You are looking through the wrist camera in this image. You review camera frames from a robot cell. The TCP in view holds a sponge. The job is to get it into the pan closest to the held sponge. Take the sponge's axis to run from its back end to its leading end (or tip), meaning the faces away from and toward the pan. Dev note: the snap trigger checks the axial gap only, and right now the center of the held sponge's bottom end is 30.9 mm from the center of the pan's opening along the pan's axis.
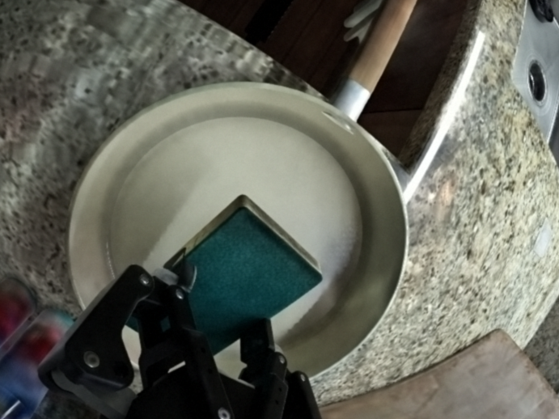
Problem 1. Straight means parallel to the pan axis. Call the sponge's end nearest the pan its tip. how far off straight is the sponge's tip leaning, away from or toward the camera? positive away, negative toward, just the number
-10°

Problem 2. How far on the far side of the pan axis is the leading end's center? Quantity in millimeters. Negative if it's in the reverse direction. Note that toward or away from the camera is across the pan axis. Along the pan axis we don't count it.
-14.4

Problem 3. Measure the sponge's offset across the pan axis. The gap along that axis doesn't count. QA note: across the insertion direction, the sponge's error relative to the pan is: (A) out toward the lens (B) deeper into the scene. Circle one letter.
A
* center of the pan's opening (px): x=240, y=280
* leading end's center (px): x=219, y=284
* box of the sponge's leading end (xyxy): [126, 189, 322, 346]
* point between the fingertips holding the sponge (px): x=219, y=283
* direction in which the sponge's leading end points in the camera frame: [0.01, -0.33, 0.95]
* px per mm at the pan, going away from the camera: 1.1
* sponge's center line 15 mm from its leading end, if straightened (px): x=219, y=297
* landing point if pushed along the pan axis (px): x=220, y=263
